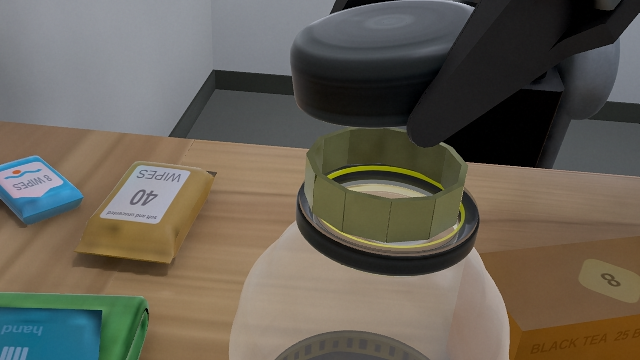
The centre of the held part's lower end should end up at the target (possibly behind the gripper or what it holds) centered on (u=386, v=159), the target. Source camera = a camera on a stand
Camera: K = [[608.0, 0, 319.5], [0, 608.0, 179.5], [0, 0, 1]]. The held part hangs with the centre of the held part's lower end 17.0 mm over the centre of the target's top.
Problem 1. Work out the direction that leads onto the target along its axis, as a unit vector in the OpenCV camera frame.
[-0.06, 0.87, 0.50]
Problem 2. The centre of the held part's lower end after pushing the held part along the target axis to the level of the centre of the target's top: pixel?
(385, 159)
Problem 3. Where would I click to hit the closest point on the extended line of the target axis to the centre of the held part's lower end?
(396, 86)
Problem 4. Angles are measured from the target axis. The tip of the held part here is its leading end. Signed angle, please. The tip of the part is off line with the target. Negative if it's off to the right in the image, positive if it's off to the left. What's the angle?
-11°
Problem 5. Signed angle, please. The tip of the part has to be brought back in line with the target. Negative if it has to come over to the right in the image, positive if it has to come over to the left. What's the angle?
11°
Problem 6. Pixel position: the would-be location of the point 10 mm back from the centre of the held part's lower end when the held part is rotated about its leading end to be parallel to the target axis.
(400, 38)
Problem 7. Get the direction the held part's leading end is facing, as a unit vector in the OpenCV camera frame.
[0.13, 0.86, 0.48]
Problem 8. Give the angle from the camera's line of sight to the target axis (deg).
63°
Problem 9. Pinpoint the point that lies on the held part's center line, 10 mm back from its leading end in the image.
(390, 38)
